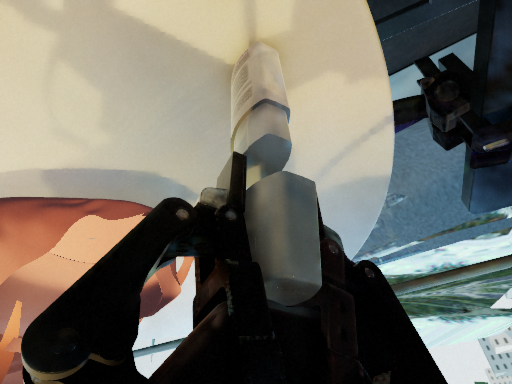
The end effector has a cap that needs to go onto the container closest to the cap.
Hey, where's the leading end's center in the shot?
(272, 200)
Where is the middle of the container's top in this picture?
(261, 164)
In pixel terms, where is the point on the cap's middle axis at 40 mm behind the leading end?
(270, 288)
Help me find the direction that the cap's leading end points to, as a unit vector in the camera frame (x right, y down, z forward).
[0.05, -0.83, 0.56]
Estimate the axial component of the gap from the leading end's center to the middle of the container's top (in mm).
27.7 mm
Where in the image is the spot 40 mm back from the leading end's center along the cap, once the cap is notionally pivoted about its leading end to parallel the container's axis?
(281, 283)
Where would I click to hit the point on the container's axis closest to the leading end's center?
(264, 205)
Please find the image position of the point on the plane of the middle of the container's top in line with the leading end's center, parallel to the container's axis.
(268, 159)
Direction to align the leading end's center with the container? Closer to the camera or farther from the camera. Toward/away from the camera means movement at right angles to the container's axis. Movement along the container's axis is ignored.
Farther
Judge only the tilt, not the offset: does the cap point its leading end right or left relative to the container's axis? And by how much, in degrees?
Right, 6°
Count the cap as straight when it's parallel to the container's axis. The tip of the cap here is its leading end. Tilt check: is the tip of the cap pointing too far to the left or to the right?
right
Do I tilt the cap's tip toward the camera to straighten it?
No.
